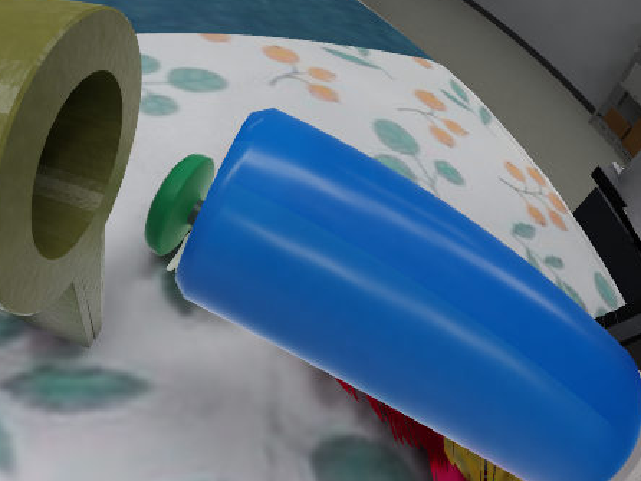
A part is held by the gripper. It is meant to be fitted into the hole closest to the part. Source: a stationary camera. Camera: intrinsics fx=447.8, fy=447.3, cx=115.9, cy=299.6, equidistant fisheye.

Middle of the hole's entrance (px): (83, 166)
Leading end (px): (216, 197)
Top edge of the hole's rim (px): (113, 73)
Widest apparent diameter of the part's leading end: 199 px
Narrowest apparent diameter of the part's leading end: 18 px
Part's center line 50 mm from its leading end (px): (459, 331)
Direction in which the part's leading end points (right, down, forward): [-0.87, -0.45, 0.18]
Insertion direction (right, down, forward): [-0.92, -0.36, 0.19]
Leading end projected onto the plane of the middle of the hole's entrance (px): (84, 154)
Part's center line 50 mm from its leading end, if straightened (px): (468, 304)
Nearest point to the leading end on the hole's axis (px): (212, 209)

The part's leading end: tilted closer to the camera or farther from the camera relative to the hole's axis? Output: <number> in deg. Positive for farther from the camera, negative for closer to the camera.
1.4

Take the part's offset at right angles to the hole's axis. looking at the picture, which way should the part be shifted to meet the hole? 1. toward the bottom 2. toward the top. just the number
1

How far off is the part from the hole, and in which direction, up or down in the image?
2.2 mm up

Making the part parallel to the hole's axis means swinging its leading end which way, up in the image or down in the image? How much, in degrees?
Down, 6.0°

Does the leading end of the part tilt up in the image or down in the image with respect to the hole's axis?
Up
